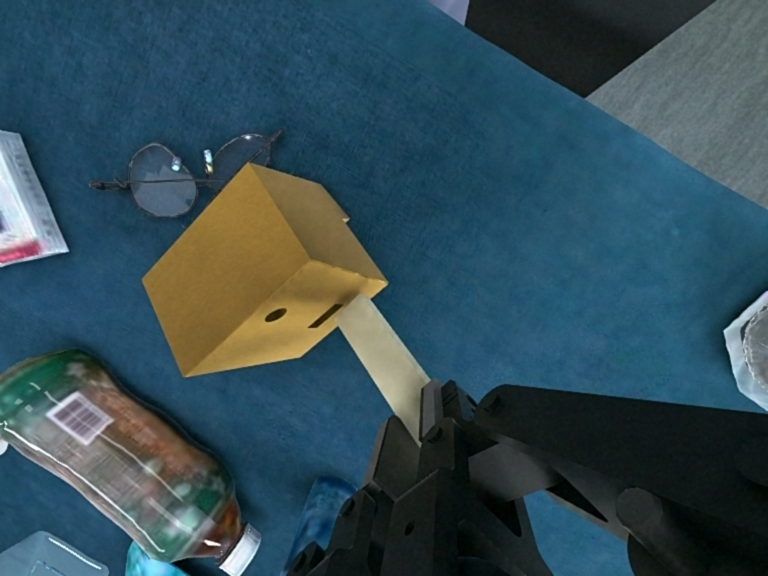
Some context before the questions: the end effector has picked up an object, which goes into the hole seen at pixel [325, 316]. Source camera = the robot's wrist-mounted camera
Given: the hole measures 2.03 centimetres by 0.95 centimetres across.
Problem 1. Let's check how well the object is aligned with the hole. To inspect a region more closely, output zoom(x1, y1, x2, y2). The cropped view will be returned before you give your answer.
zoom(270, 230, 480, 440)
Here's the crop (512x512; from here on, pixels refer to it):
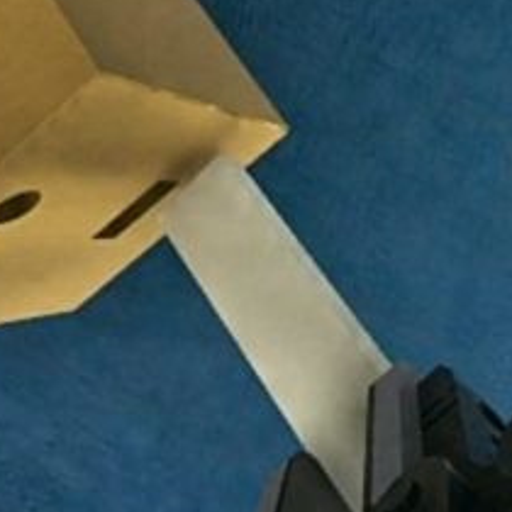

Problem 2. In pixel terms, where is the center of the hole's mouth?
[136, 210]

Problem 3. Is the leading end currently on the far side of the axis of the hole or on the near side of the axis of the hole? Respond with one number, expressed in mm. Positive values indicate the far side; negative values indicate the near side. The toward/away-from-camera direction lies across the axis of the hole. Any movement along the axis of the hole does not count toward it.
-6.4

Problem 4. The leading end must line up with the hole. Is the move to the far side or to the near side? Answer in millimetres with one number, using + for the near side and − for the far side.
-6.4

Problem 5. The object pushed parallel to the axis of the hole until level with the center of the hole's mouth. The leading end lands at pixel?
[183, 168]

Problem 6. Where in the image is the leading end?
[197, 189]

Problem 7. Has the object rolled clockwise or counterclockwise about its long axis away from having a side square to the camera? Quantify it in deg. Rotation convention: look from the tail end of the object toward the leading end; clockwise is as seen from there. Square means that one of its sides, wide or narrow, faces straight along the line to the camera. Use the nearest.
counterclockwise, 21°

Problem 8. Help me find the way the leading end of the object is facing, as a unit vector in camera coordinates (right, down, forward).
[-0.55, -0.70, 0.45]

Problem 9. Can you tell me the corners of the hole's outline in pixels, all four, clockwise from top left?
[89, 239], [159, 180], [181, 182], [115, 238]

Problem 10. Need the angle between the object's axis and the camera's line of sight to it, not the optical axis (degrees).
62°

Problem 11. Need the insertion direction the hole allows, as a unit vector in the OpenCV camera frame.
[-0.55, -0.78, 0.30]

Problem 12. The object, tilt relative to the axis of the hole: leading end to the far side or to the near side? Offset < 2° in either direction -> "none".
far side

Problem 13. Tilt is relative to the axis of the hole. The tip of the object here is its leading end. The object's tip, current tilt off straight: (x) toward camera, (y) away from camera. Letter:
y

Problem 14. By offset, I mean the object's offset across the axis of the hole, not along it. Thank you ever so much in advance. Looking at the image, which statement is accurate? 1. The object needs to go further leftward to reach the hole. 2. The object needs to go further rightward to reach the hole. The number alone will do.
1

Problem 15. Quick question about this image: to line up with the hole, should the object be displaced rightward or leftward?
It should be displaced leftward.

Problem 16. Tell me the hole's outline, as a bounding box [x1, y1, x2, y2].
[89, 180, 181, 239]
